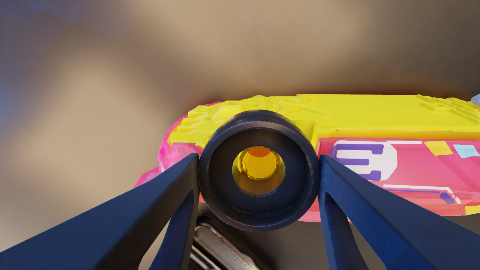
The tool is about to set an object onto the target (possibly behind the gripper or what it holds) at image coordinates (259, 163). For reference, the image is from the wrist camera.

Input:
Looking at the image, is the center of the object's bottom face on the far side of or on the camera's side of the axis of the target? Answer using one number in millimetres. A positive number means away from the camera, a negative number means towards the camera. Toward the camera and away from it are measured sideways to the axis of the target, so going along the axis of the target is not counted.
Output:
-5
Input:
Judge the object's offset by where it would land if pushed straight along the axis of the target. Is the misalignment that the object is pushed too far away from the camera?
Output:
No
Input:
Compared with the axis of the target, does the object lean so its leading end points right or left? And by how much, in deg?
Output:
0°
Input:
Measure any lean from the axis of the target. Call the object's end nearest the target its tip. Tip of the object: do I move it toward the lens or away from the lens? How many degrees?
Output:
Toward the lens, 2°
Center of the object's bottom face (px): (258, 157)
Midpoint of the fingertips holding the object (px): (258, 167)
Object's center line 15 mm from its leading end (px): (258, 171)
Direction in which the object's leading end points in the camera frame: [0.05, -0.29, 0.95]
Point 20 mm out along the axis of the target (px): (259, 184)
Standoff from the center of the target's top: 4 mm
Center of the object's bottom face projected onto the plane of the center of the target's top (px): (258, 154)
